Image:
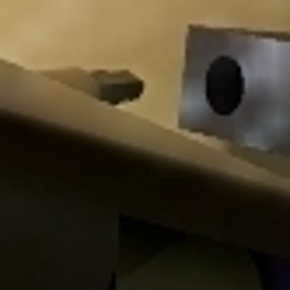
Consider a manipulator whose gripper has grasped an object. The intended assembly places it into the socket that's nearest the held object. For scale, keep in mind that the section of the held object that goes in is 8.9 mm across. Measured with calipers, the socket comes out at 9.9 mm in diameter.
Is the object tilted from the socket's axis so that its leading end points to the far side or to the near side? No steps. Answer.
Far side

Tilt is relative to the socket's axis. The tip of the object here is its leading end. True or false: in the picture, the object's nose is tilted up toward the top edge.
True

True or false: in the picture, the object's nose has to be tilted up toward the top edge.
False

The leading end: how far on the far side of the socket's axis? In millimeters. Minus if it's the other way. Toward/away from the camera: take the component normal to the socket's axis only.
7.5
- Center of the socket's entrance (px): (224, 85)
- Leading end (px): (140, 85)
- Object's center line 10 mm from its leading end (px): (111, 89)
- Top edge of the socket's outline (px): (225, 55)
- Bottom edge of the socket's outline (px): (223, 115)
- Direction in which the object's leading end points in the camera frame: [0.62, 0.03, 0.78]
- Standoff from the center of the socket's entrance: 11.4 mm
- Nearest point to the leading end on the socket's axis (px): (168, 81)
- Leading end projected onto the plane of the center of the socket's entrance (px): (194, 88)
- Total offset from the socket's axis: 7.6 mm
